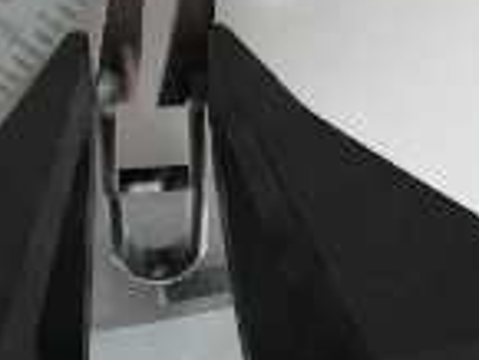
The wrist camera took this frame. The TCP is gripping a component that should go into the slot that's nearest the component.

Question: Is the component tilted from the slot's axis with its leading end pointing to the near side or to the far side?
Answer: Far side

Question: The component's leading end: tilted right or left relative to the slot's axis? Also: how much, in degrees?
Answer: Left, 10°

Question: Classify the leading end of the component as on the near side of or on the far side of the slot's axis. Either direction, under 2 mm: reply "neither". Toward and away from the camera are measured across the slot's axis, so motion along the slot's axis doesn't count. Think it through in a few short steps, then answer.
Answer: Leading end at (158, 269), slot at (204, 282)
Gap along the axis ≈ 4.5 mm
Pushed straight in, it lands at (163, 282)
Its miss has a component of 12.1 px to the far side
Scale that way ≈ 2.67 px/mm
Offset = 12.1 / 2.67 = 4.5 mm
Answer: Far side

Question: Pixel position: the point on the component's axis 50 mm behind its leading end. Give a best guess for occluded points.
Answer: (158, 143)

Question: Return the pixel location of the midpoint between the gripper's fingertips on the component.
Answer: (148, 56)

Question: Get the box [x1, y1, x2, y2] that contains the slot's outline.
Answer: [158, 257, 254, 305]

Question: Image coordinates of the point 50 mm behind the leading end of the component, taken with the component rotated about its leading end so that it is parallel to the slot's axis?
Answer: (93, 87)
